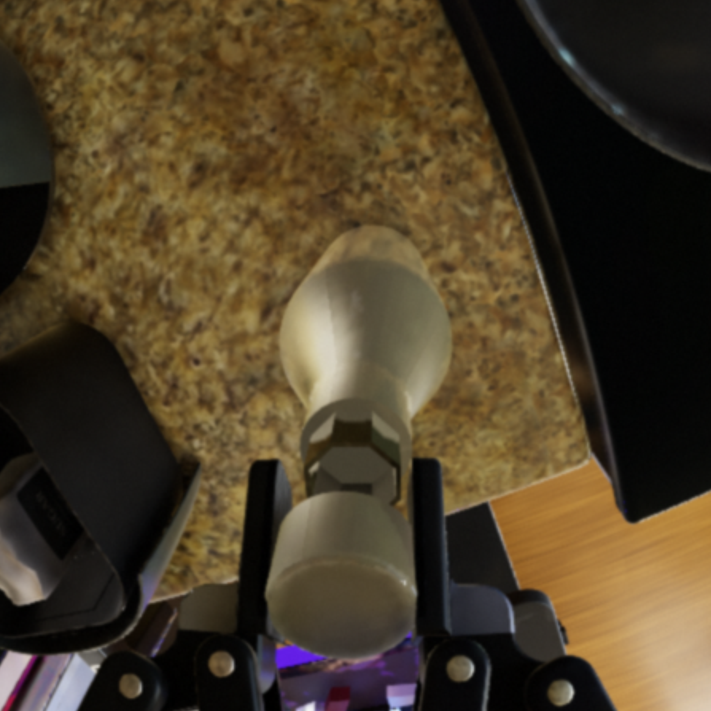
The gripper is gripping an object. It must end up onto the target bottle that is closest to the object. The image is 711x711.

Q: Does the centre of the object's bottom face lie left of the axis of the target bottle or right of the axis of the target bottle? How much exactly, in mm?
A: Left, 0.1 mm

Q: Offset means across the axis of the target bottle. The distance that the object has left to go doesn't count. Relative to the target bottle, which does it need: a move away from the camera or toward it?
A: toward

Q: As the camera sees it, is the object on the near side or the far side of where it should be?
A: the far side

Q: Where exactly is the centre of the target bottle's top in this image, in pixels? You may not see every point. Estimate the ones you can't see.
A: (352, 484)

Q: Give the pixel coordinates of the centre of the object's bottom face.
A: (346, 549)

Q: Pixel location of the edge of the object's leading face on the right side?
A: (416, 554)

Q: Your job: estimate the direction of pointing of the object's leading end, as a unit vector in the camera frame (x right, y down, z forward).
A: [-0.01, -0.43, 0.90]

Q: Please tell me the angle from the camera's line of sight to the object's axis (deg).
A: 39.6 degrees

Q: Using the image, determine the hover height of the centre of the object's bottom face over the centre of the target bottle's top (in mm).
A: 19.0 mm
